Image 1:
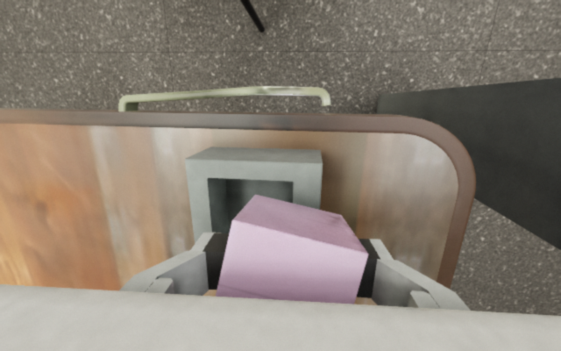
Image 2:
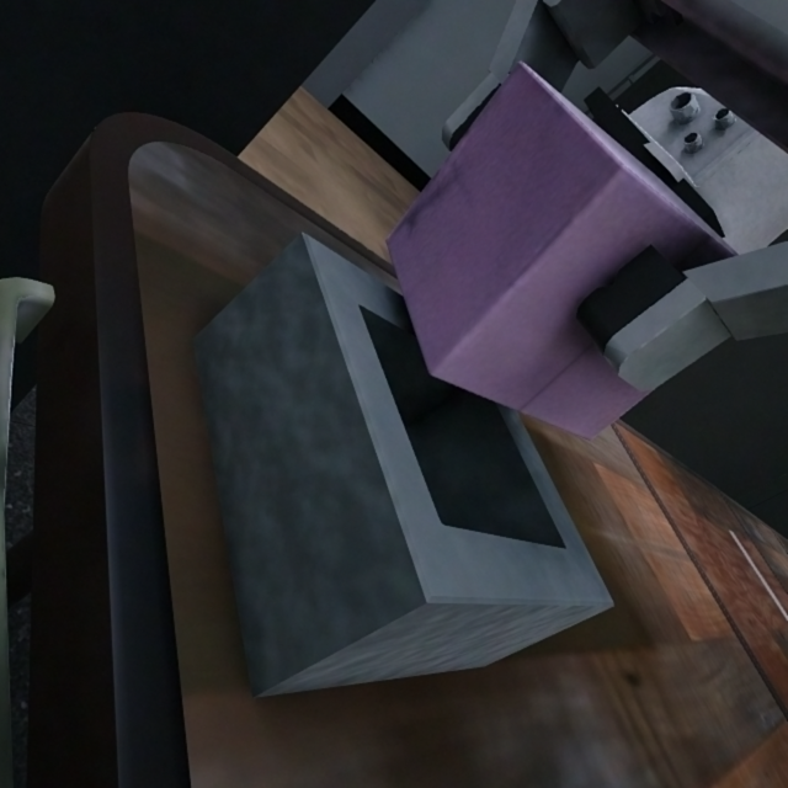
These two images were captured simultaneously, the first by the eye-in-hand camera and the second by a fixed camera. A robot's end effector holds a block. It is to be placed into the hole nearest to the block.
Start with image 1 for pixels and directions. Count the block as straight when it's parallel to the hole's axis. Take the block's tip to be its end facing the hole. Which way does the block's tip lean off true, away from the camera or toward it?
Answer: Away

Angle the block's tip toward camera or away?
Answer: toward

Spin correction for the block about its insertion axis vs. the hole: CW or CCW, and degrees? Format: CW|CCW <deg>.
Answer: CCW 12

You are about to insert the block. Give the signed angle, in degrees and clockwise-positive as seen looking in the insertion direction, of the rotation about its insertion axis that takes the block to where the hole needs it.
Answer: -12°

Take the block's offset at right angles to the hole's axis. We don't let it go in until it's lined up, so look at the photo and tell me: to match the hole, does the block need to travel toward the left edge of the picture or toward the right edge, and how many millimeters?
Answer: Toward the left edge, 25.5 mm

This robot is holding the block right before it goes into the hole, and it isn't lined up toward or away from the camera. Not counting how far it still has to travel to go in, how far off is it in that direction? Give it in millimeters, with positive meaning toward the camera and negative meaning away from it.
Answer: -2.8 mm

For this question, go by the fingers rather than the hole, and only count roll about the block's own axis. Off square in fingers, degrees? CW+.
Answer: +12°

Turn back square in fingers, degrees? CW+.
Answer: -12°
